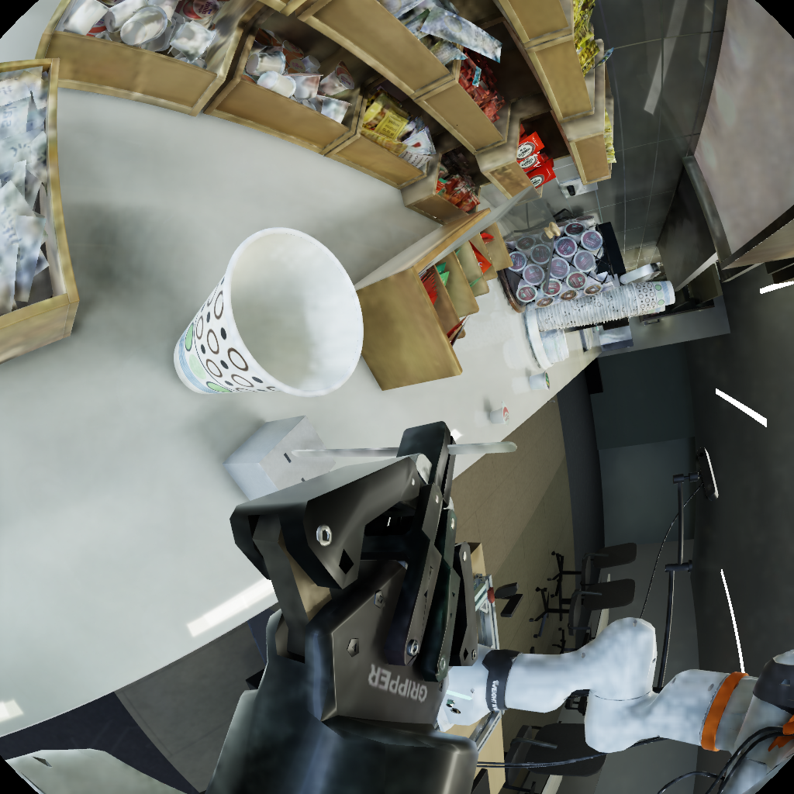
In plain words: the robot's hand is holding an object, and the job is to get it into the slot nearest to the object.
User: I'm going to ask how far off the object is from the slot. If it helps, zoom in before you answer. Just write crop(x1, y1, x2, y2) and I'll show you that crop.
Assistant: crop(250, 400, 350, 500)
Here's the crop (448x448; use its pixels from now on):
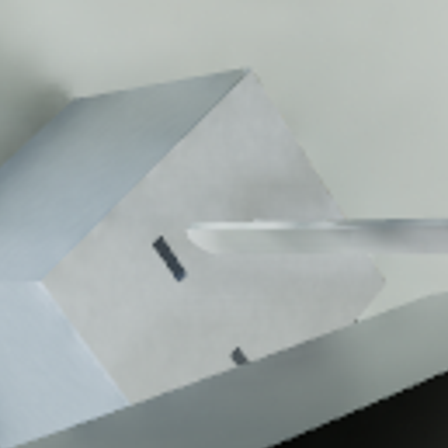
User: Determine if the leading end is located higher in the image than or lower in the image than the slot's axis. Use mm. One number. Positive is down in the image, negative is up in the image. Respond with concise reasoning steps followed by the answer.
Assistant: Leading end at (194, 238), slot at (170, 259)
Gap along the axis ≈ 5.9 mm
Pushed straight in, it lands at (170, 240)
Its miss has a component of 19.0 px up in the image
Scale that way ≈ 6.98 px/mm
Offset = 19.0 / 6.98 = 2.7 mm
Answer: -2.7
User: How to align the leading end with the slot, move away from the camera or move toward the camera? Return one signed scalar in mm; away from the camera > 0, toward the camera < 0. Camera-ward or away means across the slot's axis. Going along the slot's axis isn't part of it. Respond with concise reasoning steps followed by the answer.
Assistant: Leading end at (194, 238), slot at (170, 259)
Gap along the axis ≈ 5.9 mm
Pushed straight in, it lands at (170, 240)
Its miss has a component of 1.5 px away from the camera
Scale that way ≈ 5.53 px/mm
Offset = 1.5 / 5.53 = 0.3 mm
Answer: -0.3
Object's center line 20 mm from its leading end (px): (288, 238)
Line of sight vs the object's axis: 38 degrees
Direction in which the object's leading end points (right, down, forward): [-0.81, 0.11, 0.57]
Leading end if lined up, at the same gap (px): (194, 258)
